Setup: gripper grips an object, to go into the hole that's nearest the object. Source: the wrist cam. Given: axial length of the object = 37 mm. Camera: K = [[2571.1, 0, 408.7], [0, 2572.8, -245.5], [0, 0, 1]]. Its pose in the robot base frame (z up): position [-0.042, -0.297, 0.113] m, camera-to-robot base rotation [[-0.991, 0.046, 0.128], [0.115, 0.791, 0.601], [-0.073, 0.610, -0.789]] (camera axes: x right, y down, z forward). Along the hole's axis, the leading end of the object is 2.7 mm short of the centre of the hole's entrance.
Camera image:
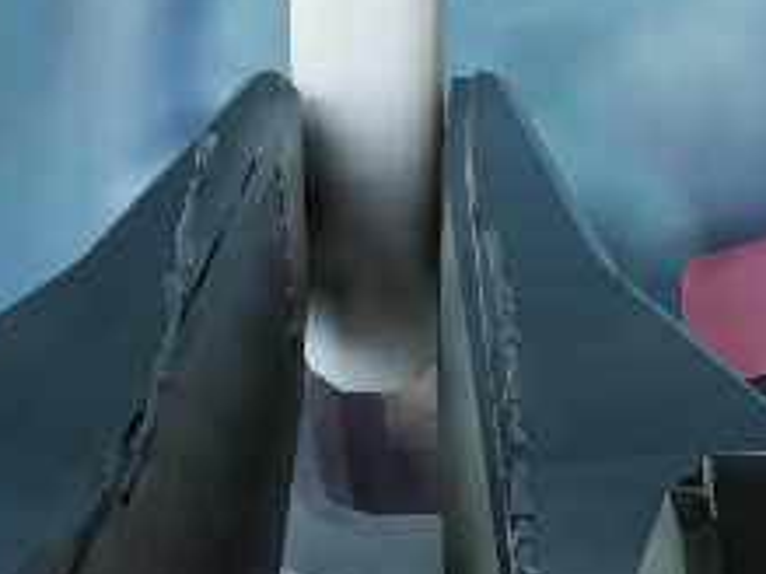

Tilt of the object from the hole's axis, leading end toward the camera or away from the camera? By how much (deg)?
toward, 5°

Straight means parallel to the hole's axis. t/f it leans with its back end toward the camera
false

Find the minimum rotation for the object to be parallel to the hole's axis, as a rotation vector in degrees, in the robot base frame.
[-6, 0, 4]

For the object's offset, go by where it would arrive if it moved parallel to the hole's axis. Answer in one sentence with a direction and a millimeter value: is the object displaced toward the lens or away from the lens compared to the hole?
It is displaced 3.5 mm away from the lens.

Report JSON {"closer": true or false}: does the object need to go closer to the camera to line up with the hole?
{"closer": true}

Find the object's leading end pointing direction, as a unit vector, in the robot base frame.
[0.11, 0.99, 0.10]

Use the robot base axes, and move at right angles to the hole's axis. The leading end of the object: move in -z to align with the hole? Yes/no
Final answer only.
no

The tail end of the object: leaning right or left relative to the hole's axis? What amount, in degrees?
right, 5°

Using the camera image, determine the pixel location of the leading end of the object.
(372, 368)

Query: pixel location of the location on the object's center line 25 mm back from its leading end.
(369, 41)

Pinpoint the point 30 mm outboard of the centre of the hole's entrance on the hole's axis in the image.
(371, 81)

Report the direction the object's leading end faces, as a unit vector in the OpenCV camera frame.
[0.00, 0.85, 0.53]

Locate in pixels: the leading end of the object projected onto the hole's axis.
(412, 409)

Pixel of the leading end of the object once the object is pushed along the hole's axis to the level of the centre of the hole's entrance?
(376, 396)
